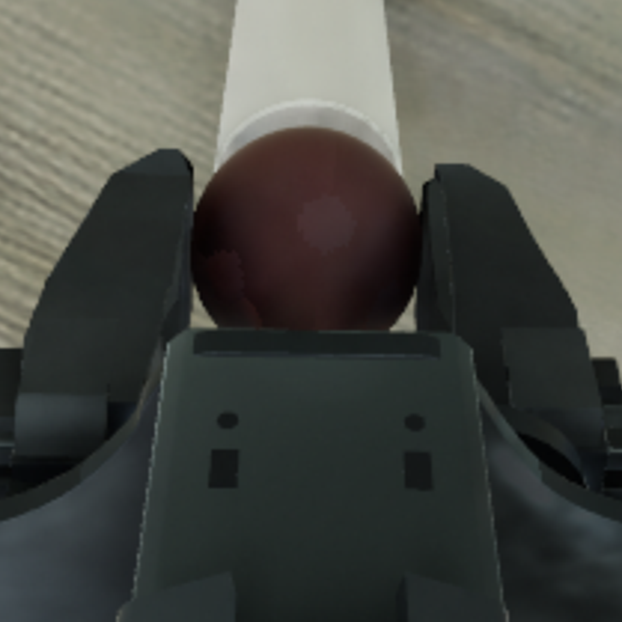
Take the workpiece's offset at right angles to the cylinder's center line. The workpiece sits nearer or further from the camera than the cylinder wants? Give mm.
Nearer, 3.3 mm.
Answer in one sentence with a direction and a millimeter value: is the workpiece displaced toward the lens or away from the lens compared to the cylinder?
It is displaced 3.3 mm toward the lens.
